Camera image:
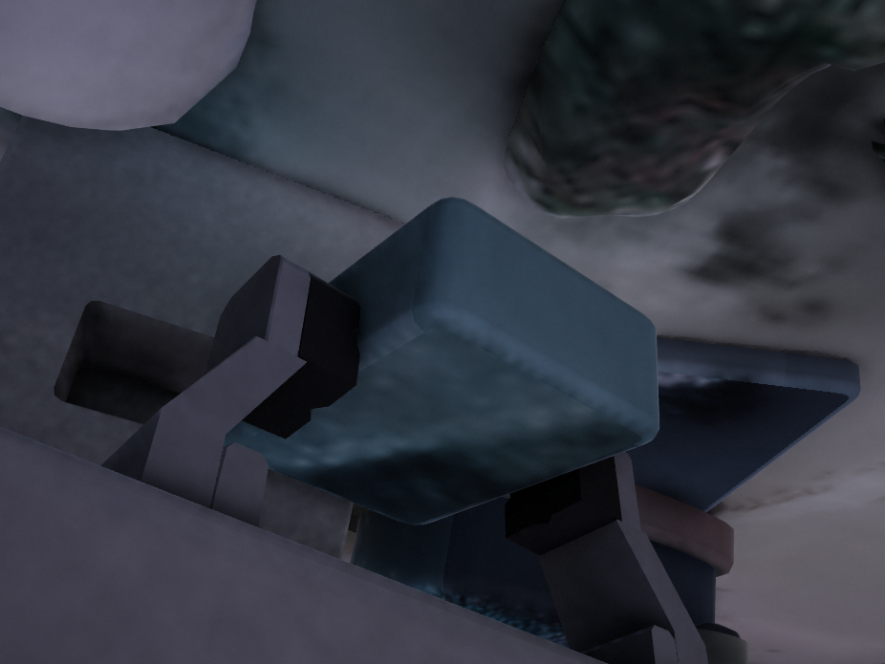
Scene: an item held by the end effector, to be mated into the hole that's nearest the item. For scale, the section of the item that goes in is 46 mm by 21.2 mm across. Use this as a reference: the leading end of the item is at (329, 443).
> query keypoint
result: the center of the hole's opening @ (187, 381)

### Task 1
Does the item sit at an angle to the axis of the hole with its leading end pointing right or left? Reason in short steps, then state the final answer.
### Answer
Leading end at (329, 443)
50 mm back along its center line: (504, 346)
If it were straight, that would be at (427, 344)
The difference has a component of 84.2 px right
At about 6.23 px/mm, that's 84.2 / 6.23 = 13.5 mm
Its tail end leans asin(13.5 / 50) = 16° that way, so its leading end points left
So: Left
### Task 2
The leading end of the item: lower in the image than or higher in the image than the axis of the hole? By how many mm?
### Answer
Lower, 16.0 mm
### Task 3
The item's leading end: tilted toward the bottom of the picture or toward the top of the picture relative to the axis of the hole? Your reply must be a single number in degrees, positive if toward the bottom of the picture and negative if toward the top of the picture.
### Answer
3
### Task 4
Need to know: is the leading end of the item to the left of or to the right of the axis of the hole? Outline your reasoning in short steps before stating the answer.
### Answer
Leading end at (329, 443), hole at (187, 381)
Gap along the axis ≈ 19.8 mm
Pushed straight in, it lands at (302, 469)
Its miss has a component of 122.4 px right
Scale that way ≈ 4.83 px/mm
Offset = 122.4 / 4.83 = 25.3 mm
So: Right
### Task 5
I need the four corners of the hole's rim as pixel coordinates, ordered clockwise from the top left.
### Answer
(88, 297), (309, 367), (285, 464), (49, 397)
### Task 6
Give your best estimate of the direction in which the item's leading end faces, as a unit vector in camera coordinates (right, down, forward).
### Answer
[-0.63, 0.36, 0.69]
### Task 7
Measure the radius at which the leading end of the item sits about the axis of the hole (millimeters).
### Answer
30.0 mm
